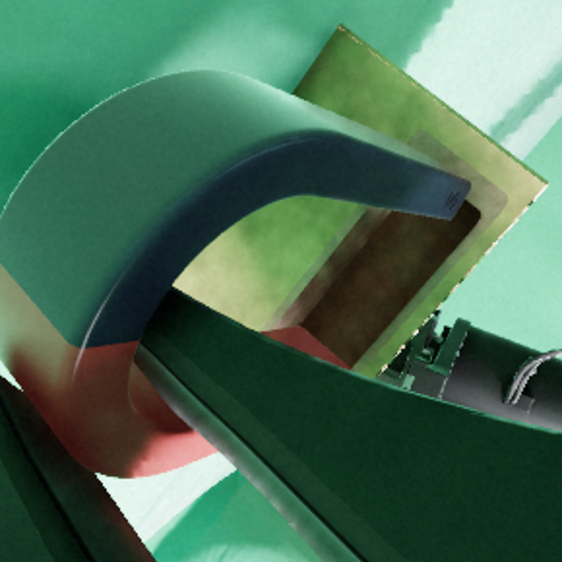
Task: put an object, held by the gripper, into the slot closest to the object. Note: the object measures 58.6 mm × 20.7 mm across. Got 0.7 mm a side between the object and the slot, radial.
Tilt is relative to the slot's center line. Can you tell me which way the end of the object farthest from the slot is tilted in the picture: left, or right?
Left
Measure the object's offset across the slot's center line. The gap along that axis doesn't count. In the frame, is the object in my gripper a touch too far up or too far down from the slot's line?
up
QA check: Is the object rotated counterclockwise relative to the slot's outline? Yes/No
Yes
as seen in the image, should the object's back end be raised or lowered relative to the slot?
it should be lowered.
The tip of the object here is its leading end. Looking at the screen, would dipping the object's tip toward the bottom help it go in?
No
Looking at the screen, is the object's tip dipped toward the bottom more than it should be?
Yes
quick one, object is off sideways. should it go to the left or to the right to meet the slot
to the left
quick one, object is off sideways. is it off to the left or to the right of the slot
to the right
